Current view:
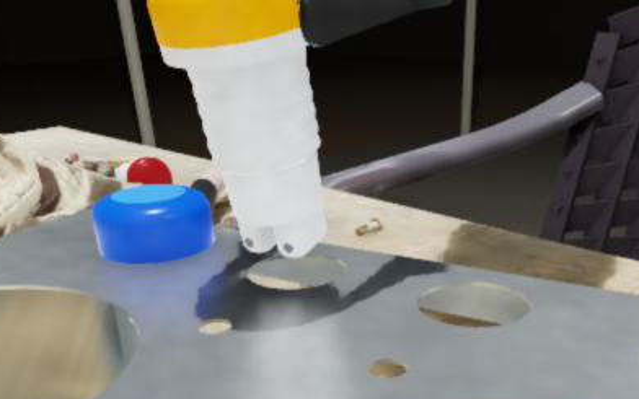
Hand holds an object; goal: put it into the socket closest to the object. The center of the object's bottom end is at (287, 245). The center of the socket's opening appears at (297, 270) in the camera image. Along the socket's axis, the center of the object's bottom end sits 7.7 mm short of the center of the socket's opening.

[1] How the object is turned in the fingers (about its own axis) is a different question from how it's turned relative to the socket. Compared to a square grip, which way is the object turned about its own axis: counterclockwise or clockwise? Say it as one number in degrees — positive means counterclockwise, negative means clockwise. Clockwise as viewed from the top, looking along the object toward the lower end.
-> -2
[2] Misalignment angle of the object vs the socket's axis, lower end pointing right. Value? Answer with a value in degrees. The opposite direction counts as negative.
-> 7
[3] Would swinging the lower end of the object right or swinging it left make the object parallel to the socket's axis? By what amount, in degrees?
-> Left, 7°
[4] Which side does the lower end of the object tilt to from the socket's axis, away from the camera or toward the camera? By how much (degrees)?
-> Away, 8°
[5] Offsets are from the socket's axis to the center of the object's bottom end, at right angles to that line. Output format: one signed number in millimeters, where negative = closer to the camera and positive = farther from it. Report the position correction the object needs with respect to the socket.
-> 6.2
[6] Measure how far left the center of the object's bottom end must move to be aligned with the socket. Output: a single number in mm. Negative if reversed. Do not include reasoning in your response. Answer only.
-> -1.6
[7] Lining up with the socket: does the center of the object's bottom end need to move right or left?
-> Right
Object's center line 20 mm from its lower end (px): (266, 148)
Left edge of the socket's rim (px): (246, 273)
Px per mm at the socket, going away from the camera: 1.6
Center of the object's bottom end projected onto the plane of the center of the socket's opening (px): (290, 281)
